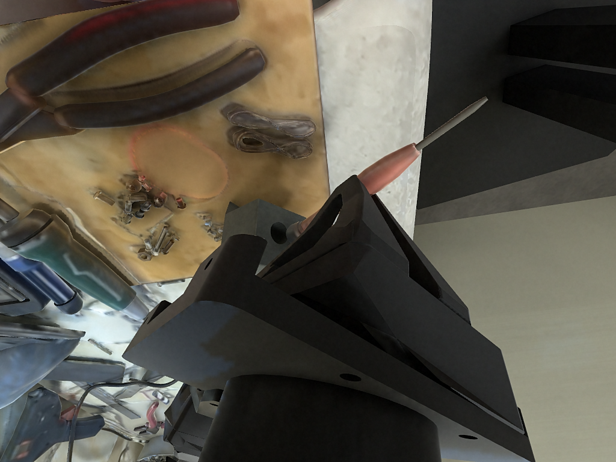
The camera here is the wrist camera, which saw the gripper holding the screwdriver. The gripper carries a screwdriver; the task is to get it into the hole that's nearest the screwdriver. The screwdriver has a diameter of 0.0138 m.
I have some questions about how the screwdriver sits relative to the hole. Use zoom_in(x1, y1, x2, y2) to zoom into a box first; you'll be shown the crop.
zoom_in(220, 200, 320, 300)
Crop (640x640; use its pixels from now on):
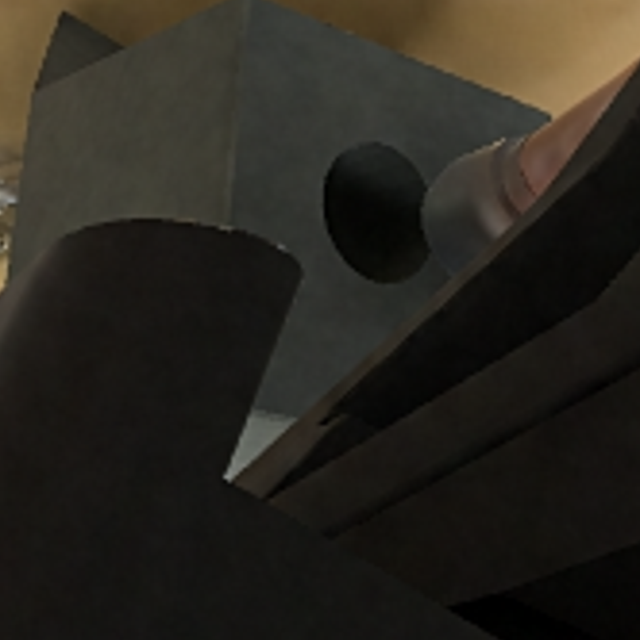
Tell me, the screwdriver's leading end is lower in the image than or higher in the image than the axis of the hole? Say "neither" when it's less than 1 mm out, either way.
lower
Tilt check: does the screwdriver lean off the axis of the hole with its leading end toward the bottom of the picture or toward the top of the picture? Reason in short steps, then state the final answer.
Leading end at [464, 240]
10 mm back along its center line: [523, 198]
If it were straight, that would be at [533, 220]
The difference has a component of 24.7 px toward the top of the picture
At about 10.26 px/mm, that's 24.7 / 10.26 = 2.4 mm
Its back end leans asin(2.4 / 10) = 14° that way, so its leading end points toward the bottom of the picture
Answer: down
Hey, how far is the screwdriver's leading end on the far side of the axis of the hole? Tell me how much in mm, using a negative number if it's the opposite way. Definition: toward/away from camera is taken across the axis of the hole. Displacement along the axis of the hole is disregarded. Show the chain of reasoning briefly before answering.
Leading end at [464, 240], hole at [380, 212]
Gap along the axis ≈ 3.7 mm
Pushed straight in, it lands at [439, 247]
Its miss has a component of 46.9 px to the far side
Scale that way ≈ 7.28 px/mm
Offset = 46.9 / 7.28 = 6.4 mm
Answer: +6.4
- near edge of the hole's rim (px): [325, 227]
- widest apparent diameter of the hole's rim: 144 px
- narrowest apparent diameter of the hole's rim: 107 px
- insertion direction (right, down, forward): [-0.72, 0.21, 0.67]
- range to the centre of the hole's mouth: 17.4 cm
